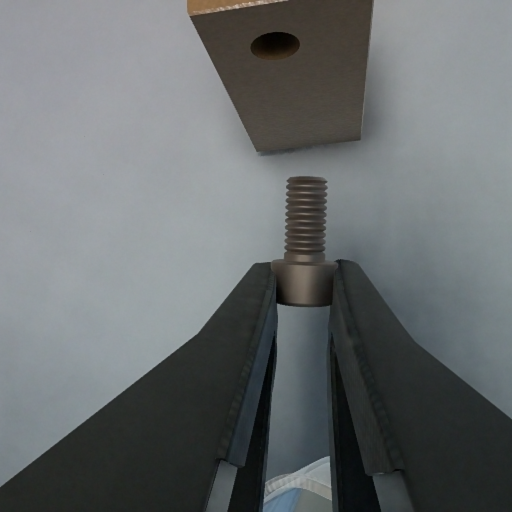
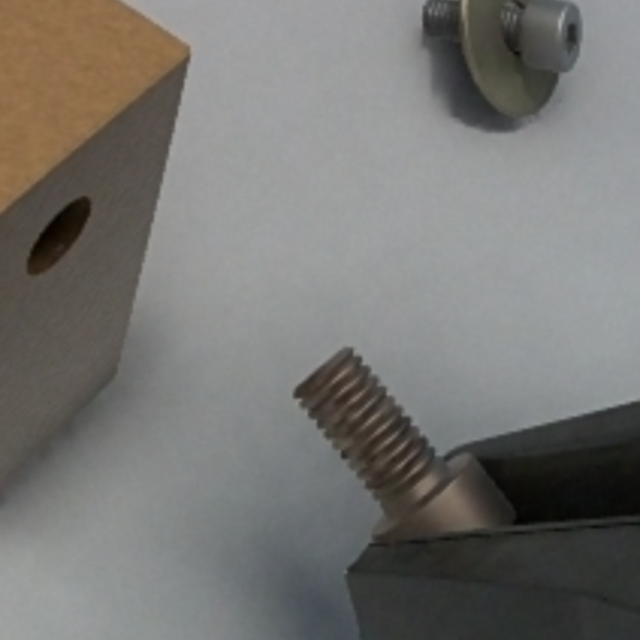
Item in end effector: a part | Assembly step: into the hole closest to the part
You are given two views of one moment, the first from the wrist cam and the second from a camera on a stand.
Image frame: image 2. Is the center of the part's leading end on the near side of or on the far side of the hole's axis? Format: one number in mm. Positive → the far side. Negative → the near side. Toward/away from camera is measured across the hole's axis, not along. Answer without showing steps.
-1
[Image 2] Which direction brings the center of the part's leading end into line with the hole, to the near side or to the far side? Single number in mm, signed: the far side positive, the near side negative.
1
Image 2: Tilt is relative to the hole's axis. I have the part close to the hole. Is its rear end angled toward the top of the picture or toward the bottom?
Bottom
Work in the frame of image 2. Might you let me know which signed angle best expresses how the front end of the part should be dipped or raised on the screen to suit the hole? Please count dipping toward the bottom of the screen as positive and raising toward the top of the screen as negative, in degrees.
+12°
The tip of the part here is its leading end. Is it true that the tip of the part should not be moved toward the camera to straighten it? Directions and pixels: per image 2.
Yes
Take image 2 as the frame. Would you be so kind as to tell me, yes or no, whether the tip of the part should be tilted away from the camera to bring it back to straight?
Yes
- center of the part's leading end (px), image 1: [307, 177]
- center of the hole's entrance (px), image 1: [275, 46]
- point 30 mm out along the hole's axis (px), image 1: [283, 185]
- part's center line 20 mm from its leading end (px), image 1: [303, 281]
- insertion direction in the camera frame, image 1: [-0.05, -0.99, 0.15]
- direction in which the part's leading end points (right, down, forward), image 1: [0.02, -1.00, -0.07]
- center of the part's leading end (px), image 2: [319, 367]
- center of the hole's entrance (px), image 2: [59, 236]
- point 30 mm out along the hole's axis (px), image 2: [282, 415]
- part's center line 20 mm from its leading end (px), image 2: [443, 524]
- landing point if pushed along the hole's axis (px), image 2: [92, 190]
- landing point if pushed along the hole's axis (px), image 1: [297, 33]
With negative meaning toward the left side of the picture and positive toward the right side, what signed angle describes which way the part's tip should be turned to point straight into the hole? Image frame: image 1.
-5°
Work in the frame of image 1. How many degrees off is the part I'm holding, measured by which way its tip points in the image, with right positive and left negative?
5°
